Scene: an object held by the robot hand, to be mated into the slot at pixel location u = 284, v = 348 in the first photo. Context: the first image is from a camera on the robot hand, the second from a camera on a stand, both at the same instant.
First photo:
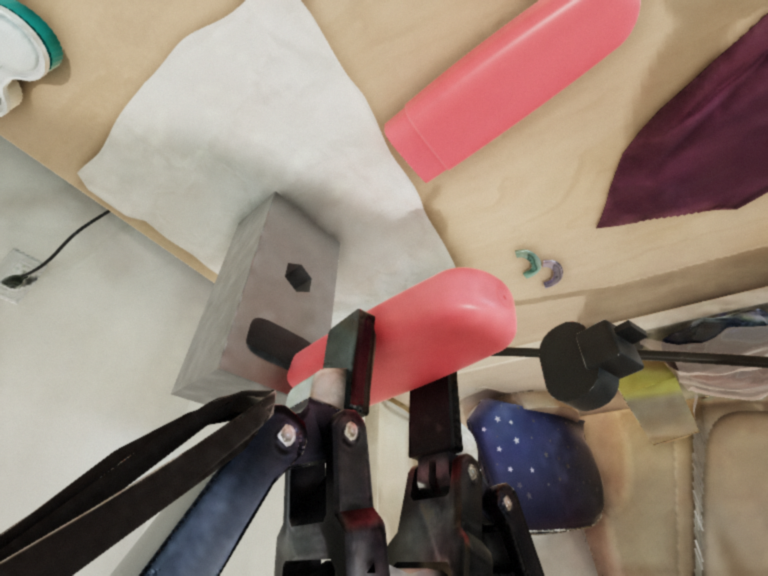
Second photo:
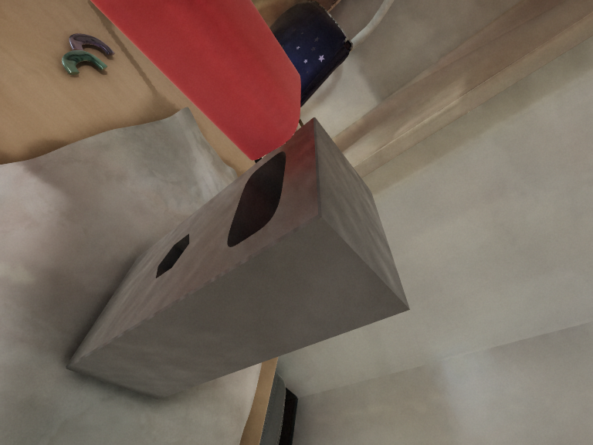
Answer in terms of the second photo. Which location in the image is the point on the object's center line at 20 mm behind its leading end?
x=233, y=59
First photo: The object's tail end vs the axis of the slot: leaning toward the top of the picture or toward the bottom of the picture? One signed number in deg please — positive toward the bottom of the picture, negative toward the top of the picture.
-4
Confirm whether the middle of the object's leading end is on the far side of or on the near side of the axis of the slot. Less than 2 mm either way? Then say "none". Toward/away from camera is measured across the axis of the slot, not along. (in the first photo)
Far side
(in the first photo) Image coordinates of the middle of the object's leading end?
x=326, y=382
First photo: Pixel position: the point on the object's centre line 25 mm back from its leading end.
x=354, y=368
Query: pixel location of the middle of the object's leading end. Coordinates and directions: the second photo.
x=275, y=112
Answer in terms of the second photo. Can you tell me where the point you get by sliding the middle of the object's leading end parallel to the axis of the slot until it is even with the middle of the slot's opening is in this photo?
x=297, y=138
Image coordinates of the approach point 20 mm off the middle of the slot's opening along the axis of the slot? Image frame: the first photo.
x=310, y=334
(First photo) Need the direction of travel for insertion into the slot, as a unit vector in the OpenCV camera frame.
[-0.77, 0.40, 0.49]
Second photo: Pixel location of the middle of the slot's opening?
x=259, y=192
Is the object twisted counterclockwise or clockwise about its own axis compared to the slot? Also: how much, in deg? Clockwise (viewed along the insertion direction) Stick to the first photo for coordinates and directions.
Clockwise, 7°
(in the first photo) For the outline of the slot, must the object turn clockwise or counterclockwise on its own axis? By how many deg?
Counterclockwise, 7°
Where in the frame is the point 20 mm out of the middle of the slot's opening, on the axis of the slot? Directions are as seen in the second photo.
x=210, y=146
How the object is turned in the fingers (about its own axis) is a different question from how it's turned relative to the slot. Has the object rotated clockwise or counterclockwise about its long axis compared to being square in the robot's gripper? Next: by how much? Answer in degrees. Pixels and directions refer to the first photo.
Clockwise, 4°
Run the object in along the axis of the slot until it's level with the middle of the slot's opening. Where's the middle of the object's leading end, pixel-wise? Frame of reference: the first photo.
x=310, y=389
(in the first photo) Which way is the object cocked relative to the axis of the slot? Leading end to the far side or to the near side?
Far side
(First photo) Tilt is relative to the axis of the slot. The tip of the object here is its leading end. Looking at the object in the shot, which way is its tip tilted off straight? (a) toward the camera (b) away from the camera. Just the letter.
b
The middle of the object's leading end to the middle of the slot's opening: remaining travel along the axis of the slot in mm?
11.7 mm
